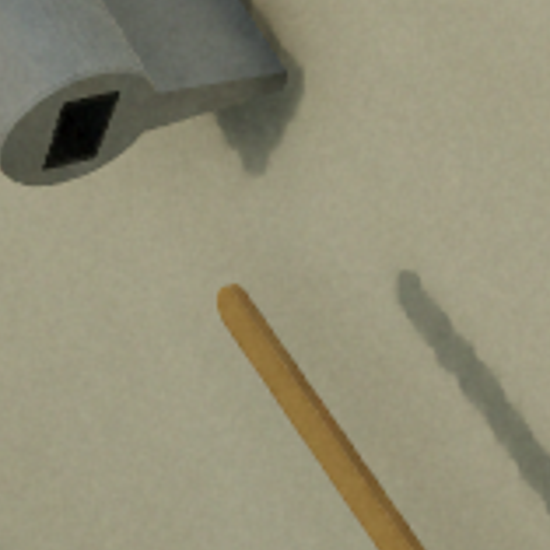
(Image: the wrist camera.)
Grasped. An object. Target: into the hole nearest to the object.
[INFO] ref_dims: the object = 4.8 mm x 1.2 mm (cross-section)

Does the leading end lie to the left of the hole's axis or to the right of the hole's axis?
Right
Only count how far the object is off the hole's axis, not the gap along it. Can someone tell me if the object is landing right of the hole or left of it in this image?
It's landing right of it.
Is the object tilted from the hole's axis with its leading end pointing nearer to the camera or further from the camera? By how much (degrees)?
2.8° further
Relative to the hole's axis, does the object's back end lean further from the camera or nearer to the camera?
Nearer
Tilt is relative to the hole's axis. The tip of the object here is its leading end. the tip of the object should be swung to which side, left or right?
right
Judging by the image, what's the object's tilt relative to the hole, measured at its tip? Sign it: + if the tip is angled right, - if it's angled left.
-2.8°
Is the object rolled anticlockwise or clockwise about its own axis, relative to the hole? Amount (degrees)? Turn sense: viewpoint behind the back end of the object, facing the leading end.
Unclear from this view: probably between 24.0° clockwise and 8.0° anticlockwise. I'd look again from closer, or from another side.
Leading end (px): [222, 290]
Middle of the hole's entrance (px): [80, 131]
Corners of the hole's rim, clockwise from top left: [66, 107], [113, 97], [93, 153], [47, 164]
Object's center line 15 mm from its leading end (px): [311, 418]
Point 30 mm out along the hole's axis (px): [231, 383]
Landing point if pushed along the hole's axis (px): [111, 108]
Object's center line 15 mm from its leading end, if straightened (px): [305, 425]
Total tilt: 3.9°
